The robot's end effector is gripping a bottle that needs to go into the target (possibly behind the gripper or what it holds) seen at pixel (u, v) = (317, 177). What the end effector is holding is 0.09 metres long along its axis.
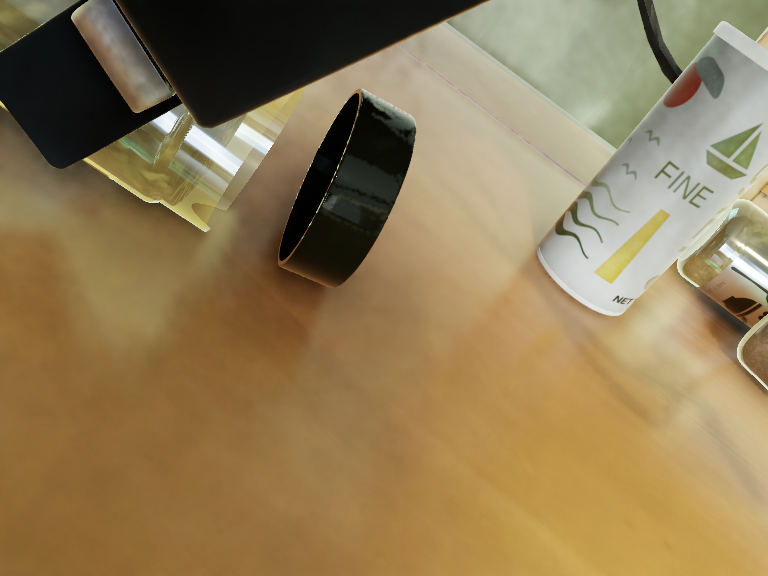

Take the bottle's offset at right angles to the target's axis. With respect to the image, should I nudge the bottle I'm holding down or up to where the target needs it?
up
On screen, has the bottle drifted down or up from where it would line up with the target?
Down
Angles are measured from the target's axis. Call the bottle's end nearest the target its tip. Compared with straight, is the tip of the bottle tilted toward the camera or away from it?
The tip is tilted 7.3° toward the camera.
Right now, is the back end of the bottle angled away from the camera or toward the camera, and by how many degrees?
Away from the camera, 7.3 degrees
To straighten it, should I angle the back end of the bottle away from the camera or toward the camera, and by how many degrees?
Toward the camera, 7.3 degrees
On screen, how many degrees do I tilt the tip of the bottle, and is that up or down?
9.7°, up
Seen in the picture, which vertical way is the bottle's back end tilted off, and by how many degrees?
Up, 9.7°
